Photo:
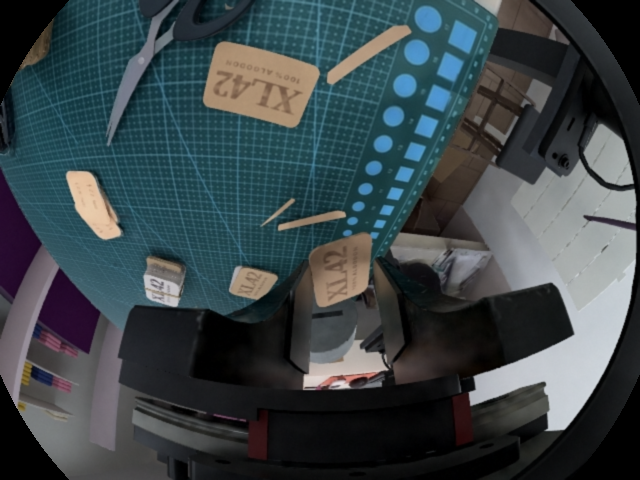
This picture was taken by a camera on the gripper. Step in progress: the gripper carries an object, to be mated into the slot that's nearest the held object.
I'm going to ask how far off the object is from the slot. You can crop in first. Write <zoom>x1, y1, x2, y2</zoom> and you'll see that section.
<zoom>270, 210, 430, 370</zoom>
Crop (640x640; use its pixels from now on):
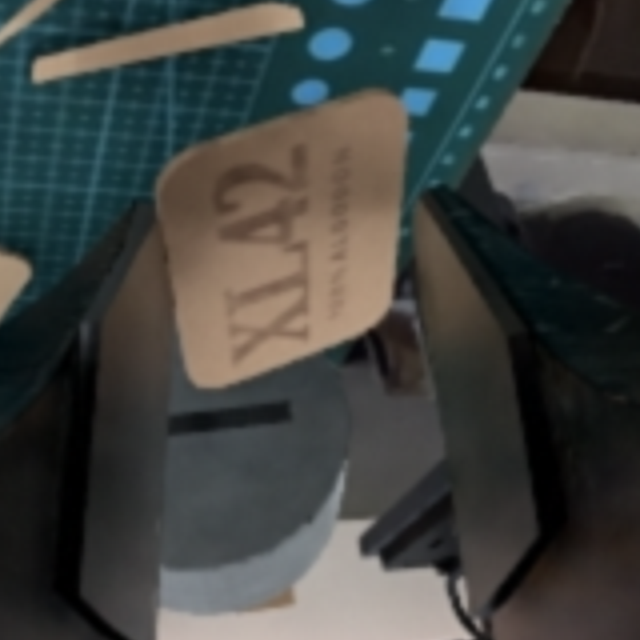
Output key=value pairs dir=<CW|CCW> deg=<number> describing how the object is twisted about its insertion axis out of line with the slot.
dir=CCW deg=16
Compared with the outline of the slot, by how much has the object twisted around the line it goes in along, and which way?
Anticlockwise, 16°.
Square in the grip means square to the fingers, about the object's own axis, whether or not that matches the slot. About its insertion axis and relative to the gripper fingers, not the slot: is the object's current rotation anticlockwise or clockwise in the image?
anticlockwise
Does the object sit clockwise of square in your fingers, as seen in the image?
No
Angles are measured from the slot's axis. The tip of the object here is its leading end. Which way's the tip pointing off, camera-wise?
Toward the camera.
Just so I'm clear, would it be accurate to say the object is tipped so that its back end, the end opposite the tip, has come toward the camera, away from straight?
No
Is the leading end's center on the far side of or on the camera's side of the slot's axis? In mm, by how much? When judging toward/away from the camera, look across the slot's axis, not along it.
Camera's side, 4.0 mm
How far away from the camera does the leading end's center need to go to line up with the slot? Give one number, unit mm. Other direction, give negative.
+4.0
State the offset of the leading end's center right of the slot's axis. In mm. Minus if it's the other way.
+20.7
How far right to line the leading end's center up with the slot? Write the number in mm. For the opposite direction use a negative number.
-20.7
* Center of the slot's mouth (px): (194, 422)
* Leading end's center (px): (291, 357)
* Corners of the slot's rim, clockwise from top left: (96, 422), (291, 400), (294, 420), (97, 442)
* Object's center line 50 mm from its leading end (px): (286, 165)
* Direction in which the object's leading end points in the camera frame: [0.09, 0.74, 0.66]
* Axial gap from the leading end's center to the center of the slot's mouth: 34.8 mm
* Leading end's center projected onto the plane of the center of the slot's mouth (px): (291, 429)
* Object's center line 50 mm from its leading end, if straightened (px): (292, 195)
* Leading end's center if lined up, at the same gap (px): (179, 349)
